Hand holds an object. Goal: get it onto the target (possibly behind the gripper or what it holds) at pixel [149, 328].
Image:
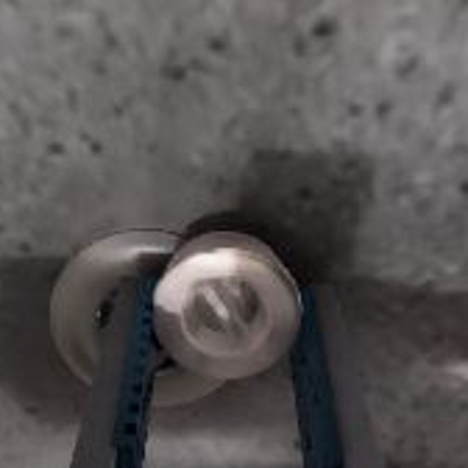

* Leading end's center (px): (225, 285)
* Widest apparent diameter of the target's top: 192 px
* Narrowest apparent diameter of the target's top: 163 px
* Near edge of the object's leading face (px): (233, 229)
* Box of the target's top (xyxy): [54, 241, 244, 405]
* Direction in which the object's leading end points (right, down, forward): [0.03, -0.30, 0.95]
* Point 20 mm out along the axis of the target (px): (137, 375)
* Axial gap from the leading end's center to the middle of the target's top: 0.14 cm
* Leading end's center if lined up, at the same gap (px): (148, 331)
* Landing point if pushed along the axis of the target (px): (224, 282)
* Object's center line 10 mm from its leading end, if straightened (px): (225, 304)
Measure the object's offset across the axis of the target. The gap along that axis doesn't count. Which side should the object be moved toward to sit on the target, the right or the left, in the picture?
left
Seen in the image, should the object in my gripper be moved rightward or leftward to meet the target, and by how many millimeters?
Leftward, 19.1 mm
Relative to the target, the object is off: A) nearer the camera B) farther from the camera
A
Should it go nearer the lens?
No
